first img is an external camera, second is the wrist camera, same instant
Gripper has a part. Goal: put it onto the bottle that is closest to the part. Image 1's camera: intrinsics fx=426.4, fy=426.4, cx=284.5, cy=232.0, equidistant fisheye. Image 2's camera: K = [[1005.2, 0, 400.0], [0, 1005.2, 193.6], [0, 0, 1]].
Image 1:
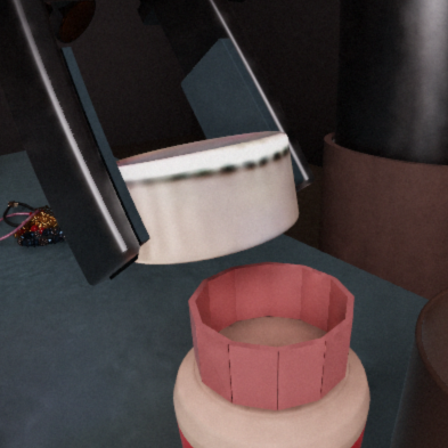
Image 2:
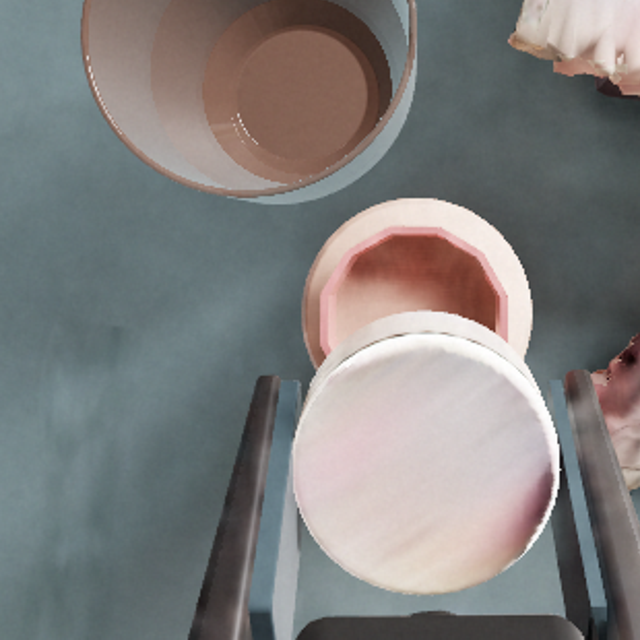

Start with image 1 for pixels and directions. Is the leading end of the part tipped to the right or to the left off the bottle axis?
Right

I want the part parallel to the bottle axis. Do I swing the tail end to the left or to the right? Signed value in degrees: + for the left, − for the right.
-9

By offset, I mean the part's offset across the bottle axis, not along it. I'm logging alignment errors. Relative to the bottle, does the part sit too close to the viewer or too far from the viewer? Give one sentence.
It sits too far from the viewer.

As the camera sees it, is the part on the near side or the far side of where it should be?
the far side

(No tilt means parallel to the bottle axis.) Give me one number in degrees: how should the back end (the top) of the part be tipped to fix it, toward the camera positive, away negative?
+7°

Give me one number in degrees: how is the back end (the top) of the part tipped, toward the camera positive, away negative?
-7°

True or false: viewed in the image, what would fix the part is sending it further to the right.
True

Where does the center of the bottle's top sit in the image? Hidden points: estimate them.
(272, 299)

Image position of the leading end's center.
(208, 231)

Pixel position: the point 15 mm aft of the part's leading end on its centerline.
(195, 165)

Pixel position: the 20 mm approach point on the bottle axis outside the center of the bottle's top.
(273, 209)

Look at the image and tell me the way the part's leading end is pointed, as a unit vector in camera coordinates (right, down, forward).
[0.15, 0.95, 0.29]

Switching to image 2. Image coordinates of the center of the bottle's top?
(414, 319)

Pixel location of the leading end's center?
(423, 426)

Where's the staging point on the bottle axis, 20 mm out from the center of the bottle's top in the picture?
(411, 327)

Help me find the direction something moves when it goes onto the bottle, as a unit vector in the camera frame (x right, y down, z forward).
[0.04, 0.07, 1.00]

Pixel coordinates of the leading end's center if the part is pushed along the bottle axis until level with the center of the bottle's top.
(424, 416)

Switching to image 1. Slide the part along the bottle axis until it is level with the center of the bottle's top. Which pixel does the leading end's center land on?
(210, 275)

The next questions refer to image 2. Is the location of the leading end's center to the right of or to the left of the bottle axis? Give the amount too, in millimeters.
Right, 1.7 mm

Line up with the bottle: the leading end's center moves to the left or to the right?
Left
